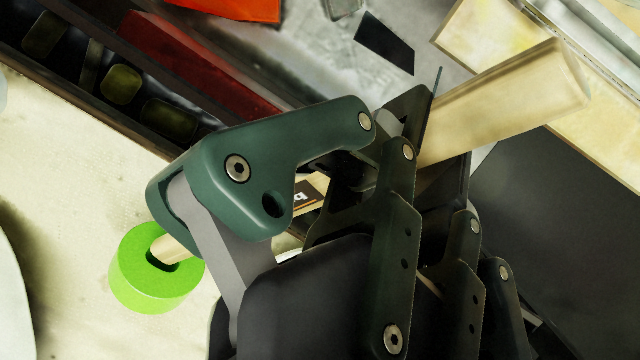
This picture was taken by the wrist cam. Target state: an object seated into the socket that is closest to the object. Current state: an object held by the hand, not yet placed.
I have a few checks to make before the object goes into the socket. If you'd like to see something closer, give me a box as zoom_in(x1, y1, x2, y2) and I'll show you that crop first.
zoom_in(110, 200, 210, 300)
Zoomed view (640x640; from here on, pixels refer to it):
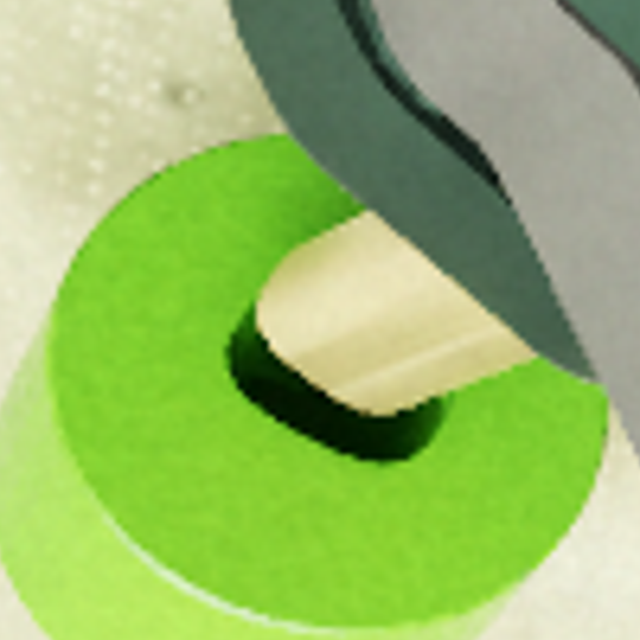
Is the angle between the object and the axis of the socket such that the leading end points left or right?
Left
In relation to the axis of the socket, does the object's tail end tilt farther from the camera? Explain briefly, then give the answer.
Leading end at (350, 328)
20 mm back along its center line: (429, 293)
If it were straight, that would be at (406, 243)
The difference has a component of 26.3 px closer to the camera
At about 7.85 px/mm, that's 26.3 / 7.85 = 3.4 mm
Its tail end leans asin(3.4 / 20) = 10° that way, so its leading end points farther from the camera
Answer: No
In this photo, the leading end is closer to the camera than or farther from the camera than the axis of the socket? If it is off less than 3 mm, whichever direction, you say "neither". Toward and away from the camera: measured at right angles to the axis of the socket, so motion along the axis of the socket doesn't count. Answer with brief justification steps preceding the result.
Leading end at (350, 328), socket at (344, 369)
Gap along the axis ≈ 5.5 mm
Pushed straight in, it lands at (336, 350)
Its miss has a component of 12.9 px farther from the camera
Scale that way ≈ 7.74 px/mm
Offset = 12.9 / 7.74 = 1.7 mm
Answer: neither
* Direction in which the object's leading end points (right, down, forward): [-0.67, 0.30, 0.68]
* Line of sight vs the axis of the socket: 31 degrees
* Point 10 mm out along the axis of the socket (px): (371, 329)
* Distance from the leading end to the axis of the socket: 2.6 mm
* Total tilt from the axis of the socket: 18 degrees
